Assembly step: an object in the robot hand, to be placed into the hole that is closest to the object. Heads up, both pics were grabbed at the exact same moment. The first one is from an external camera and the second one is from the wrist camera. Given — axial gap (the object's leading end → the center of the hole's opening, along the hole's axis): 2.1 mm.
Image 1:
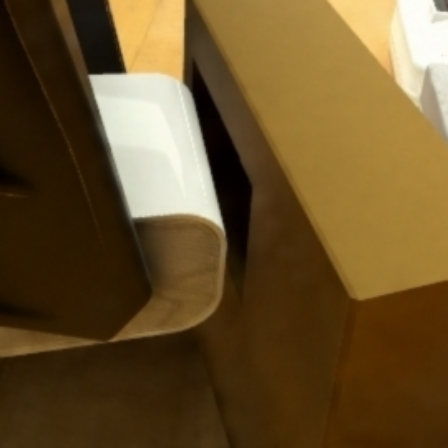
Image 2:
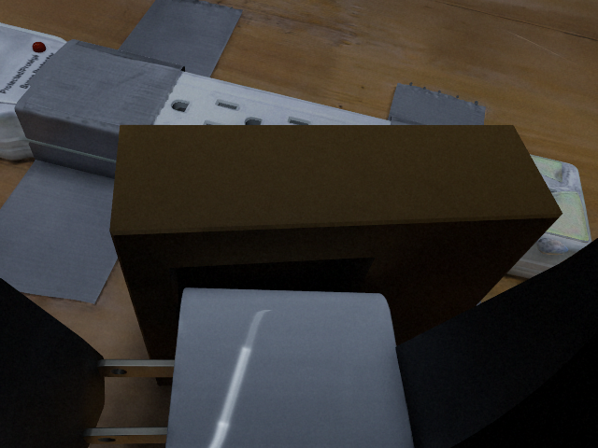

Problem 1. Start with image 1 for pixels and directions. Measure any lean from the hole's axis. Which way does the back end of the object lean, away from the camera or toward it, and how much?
Away from the camera, 4 degrees.
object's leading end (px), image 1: (207, 190)
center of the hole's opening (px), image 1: (216, 174)
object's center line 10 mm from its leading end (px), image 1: (151, 195)
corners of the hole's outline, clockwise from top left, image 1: (192, 56), (252, 184), (242, 307), (189, 166)
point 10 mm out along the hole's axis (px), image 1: (162, 181)
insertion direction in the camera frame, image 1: [0.90, -0.10, 0.43]
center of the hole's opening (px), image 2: (270, 294)
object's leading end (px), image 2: (279, 306)
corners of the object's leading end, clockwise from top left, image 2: (184, 281), (380, 287), (358, 326), (187, 323)
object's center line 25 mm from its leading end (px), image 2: (283, 421)
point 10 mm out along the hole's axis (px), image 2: (275, 336)
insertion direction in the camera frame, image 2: [-0.14, -0.81, 0.57]
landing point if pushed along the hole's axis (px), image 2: (278, 297)
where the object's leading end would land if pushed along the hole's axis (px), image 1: (218, 189)
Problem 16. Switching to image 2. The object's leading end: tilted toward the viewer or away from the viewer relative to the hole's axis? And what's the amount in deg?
away, 2°
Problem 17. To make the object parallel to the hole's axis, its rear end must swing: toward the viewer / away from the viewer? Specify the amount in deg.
away, 2°
